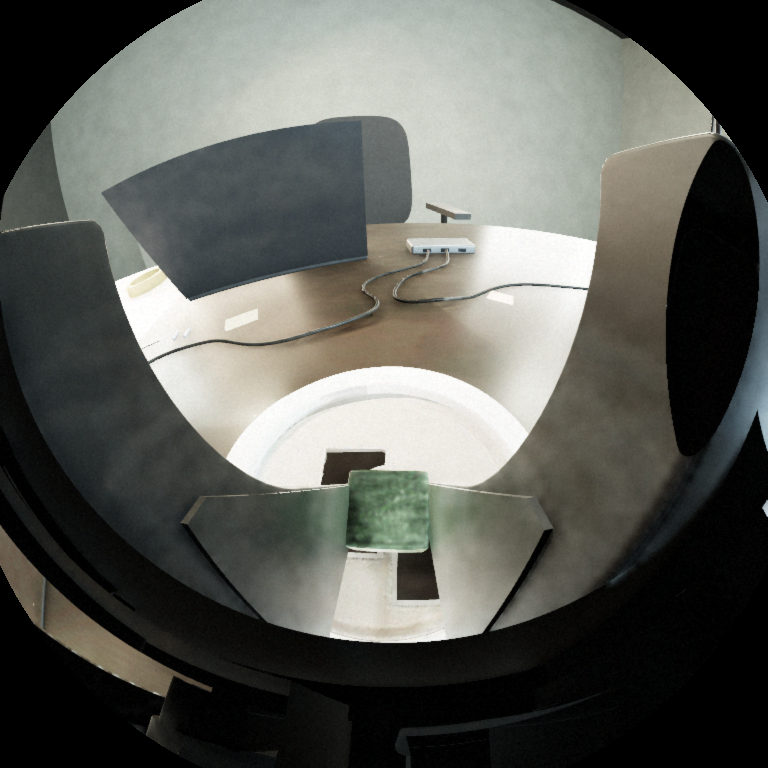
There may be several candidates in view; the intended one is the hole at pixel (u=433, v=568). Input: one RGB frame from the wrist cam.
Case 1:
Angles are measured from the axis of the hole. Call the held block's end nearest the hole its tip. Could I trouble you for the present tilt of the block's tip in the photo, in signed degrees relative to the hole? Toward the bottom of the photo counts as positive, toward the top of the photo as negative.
-11°
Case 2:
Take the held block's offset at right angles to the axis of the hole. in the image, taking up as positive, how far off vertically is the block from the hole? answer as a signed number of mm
+21.4 mm
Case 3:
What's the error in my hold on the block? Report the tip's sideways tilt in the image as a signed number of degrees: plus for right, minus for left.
2°
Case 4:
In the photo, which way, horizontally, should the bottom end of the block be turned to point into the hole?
Left
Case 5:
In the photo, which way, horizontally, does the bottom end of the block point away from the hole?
Right
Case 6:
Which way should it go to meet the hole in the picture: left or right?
Right
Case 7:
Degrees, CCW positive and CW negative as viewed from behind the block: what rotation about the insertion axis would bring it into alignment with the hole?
3°
